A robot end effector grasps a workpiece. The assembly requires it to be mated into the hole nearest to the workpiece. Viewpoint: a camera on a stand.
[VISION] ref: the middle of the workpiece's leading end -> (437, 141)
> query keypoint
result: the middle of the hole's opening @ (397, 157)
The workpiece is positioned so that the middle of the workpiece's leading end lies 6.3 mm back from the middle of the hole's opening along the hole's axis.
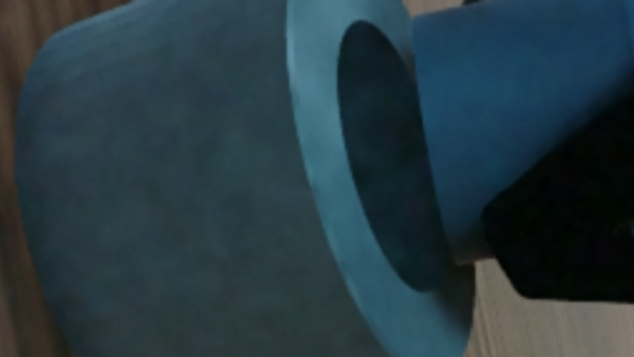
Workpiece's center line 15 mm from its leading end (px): (555, 118)
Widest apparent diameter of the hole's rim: 281 px
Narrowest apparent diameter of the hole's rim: 88 px
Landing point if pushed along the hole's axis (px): (392, 154)
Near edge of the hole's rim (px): (350, 171)

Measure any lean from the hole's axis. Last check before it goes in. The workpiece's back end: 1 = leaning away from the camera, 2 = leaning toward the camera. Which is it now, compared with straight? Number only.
1

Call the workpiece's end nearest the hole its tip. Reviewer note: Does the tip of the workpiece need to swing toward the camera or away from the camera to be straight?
The tip needs to swing 12° away from the camera.
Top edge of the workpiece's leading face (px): (415, 15)
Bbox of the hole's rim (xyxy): [337, 20, 447, 292]

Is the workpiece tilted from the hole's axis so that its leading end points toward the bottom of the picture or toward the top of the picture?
Up

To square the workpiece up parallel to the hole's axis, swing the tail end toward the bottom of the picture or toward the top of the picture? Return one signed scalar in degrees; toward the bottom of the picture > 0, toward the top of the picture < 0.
-5

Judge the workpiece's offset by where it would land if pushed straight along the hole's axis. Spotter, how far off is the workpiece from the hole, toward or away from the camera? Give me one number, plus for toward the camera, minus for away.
+1.7 mm

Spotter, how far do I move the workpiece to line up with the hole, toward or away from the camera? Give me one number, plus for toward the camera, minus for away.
-1.7 mm
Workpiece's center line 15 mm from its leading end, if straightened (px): (551, 109)
